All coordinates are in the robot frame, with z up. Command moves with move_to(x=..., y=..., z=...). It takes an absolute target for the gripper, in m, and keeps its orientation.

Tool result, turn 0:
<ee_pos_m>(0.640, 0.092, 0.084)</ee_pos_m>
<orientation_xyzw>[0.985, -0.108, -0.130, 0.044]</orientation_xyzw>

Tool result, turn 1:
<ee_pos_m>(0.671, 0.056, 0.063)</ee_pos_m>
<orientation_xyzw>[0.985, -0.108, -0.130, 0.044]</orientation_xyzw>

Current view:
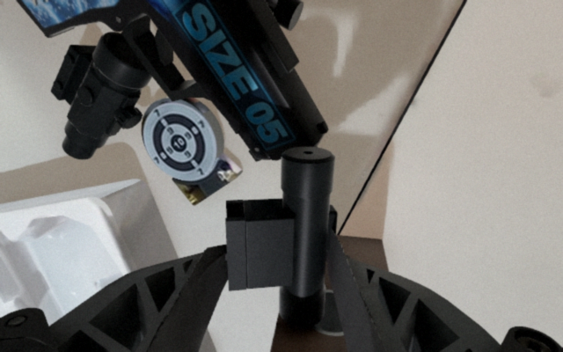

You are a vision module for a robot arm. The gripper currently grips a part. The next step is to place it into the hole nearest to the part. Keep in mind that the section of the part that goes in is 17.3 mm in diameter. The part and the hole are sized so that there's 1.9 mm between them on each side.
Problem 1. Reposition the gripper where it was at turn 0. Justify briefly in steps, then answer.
Now at (0.671, 0.056, 0.063)
Move by (-0.031, 0.036, 0.021)
x: 0.671 - 0.031 = 0.640
y: 0.056 + 0.036 = 0.092
z: 0.063 + 0.021 = 0.084
Final answer: move_to(x=0.640, y=0.092, z=0.084)
